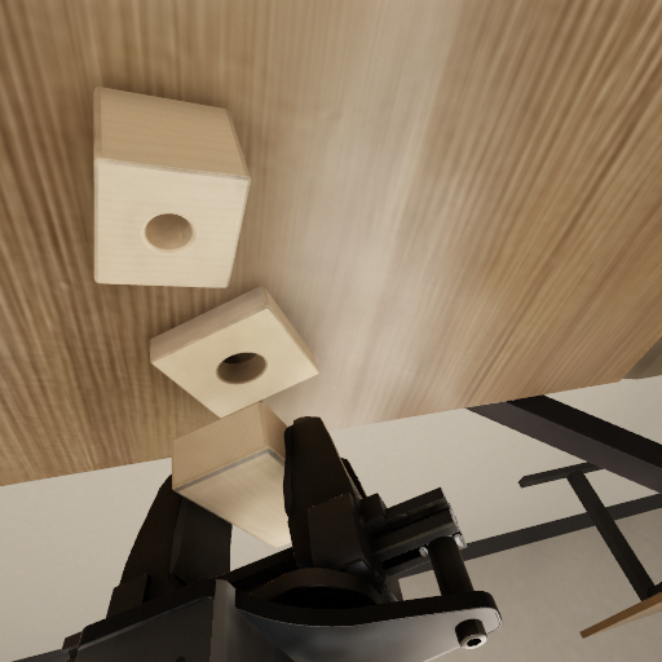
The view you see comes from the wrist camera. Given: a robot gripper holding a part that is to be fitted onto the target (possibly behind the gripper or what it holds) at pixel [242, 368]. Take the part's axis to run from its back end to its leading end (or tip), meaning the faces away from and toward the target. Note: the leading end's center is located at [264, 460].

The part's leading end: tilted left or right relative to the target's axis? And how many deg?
right, 2.1 degrees
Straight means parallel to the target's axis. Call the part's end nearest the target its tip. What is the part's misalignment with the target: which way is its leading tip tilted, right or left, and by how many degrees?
Right, 2.1 degrees
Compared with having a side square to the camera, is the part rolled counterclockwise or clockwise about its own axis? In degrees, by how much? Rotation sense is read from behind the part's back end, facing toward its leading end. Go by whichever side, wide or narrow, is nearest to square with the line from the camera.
counterclockwise, 22.1 degrees
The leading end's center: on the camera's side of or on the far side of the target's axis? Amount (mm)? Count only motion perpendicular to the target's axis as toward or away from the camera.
far side, 5 mm
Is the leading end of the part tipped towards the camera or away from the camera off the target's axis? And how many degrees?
away, 3.7 degrees
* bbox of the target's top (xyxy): [147, 304, 321, 420]
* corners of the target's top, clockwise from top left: [147, 362], [269, 304], [321, 373], [220, 420]
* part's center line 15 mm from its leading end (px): [272, 504]
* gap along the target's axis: 34 mm
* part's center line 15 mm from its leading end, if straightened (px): [274, 505]
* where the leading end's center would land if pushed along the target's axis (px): [246, 376]
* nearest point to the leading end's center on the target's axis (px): [260, 454]
